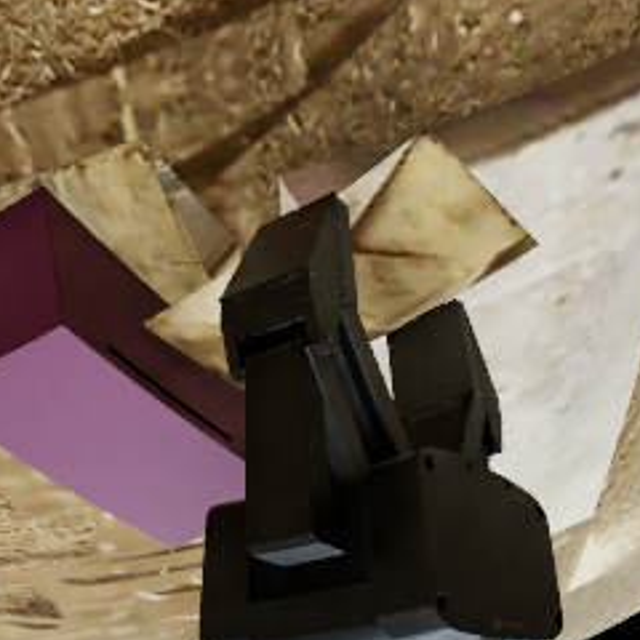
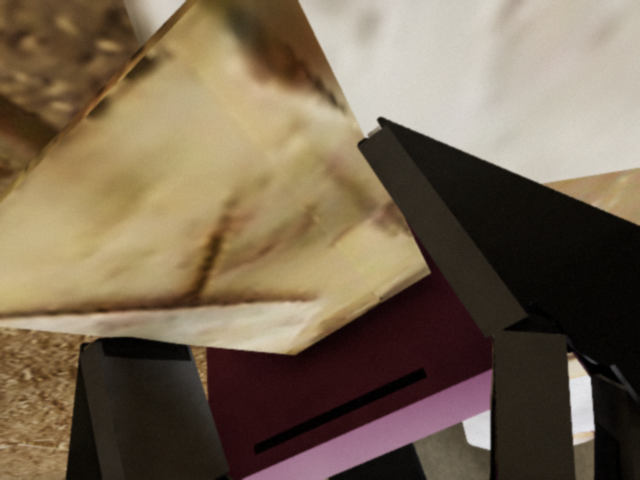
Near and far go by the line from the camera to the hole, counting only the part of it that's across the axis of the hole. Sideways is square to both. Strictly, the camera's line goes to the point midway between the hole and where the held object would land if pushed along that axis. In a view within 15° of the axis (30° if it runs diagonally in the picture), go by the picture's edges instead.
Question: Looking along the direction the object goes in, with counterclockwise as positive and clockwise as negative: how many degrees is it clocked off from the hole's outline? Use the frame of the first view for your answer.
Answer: 2°
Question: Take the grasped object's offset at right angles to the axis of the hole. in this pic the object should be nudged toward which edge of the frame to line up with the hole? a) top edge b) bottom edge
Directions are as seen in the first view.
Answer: b
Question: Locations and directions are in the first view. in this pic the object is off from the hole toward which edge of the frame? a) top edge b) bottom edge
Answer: a
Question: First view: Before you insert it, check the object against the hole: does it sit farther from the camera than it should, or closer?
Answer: Farther
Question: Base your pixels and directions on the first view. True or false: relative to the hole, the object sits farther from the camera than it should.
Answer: True
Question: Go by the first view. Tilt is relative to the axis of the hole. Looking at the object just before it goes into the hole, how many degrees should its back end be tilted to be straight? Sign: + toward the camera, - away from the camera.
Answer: -11°
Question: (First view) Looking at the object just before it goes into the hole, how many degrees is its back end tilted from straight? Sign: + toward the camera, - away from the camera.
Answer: +11°
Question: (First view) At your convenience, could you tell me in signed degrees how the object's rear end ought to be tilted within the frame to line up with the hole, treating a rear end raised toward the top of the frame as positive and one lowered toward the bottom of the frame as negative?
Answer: +5°
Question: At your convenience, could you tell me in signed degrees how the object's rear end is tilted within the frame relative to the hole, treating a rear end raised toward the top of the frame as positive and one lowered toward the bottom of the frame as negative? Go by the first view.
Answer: -5°
